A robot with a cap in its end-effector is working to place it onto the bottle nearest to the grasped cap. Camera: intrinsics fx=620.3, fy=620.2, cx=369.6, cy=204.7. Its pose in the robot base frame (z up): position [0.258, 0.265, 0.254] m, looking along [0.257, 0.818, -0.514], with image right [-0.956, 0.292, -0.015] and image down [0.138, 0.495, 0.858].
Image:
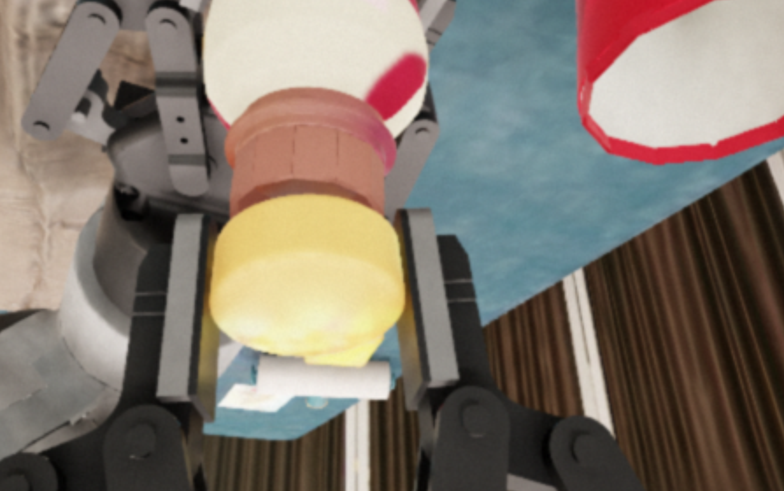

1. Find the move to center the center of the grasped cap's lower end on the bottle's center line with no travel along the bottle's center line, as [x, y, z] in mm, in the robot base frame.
[-0.1, -3.0, 0.0]

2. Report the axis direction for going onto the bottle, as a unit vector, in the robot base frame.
[0.00, 0.00, -1.00]

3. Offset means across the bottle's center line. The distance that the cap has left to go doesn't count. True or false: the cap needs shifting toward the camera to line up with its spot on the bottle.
True

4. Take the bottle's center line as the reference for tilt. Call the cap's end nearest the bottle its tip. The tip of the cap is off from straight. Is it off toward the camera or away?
away

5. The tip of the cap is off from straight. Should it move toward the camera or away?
toward

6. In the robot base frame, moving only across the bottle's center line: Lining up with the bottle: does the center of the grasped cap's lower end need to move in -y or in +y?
-y

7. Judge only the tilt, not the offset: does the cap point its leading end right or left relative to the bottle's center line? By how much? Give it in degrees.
left, 5°
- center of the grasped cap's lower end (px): [309, 246]
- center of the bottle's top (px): [306, 218]
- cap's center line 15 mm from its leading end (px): [311, 307]
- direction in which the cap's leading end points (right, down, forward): [-0.08, -0.77, 0.64]
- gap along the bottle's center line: 5.2 mm
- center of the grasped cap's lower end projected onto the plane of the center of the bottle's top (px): [311, 225]
